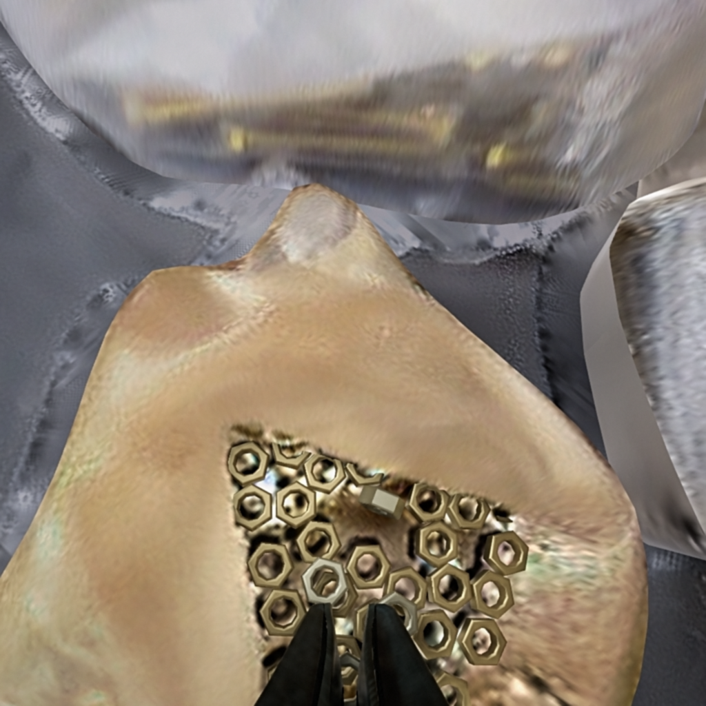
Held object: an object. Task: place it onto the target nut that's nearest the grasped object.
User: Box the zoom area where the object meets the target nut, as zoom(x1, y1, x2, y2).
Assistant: zoom(270, 576, 400, 706)
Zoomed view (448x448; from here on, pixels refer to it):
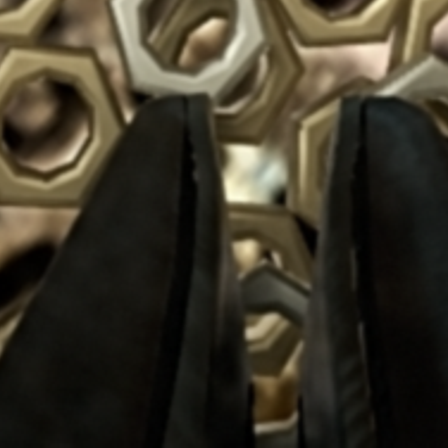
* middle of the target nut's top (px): [244, 291]
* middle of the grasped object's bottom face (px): [266, 365]
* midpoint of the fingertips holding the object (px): [263, 223]
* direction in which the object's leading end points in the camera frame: [0.00, 0.43, 0.91]
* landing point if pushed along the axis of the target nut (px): [241, 329]
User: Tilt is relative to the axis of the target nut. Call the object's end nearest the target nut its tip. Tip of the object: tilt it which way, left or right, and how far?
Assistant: 8° to the left
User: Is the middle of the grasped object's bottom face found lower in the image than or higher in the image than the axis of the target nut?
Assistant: lower
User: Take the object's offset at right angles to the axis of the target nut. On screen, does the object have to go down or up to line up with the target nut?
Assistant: Up
